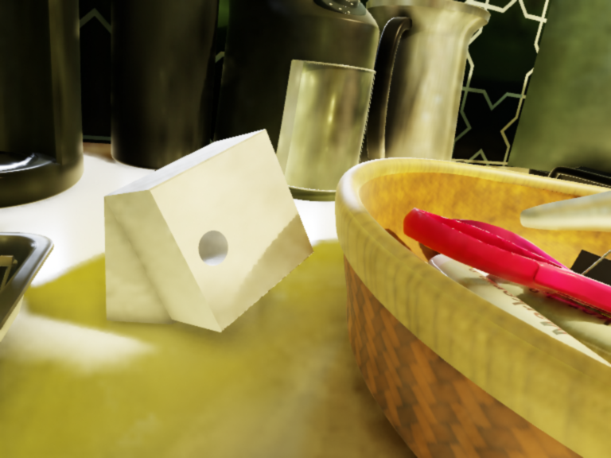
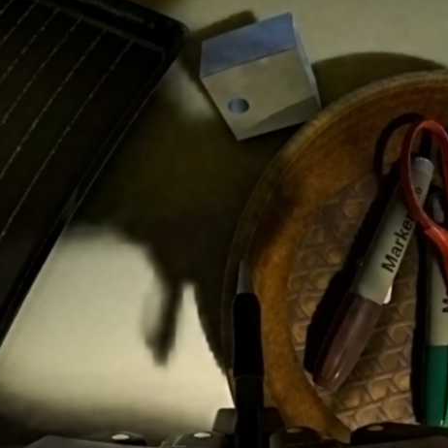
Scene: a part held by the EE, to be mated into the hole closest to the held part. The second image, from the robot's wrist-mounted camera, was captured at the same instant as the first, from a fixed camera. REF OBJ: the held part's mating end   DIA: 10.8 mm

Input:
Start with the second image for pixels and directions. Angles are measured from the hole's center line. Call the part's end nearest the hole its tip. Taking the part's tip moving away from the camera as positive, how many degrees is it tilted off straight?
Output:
4°
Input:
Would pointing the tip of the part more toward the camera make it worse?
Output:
No
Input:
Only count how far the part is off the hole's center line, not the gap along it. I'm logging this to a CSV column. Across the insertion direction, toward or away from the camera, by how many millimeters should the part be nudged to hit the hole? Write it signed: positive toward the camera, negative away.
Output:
-7.2
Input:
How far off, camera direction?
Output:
7.2 mm too close to the camera.
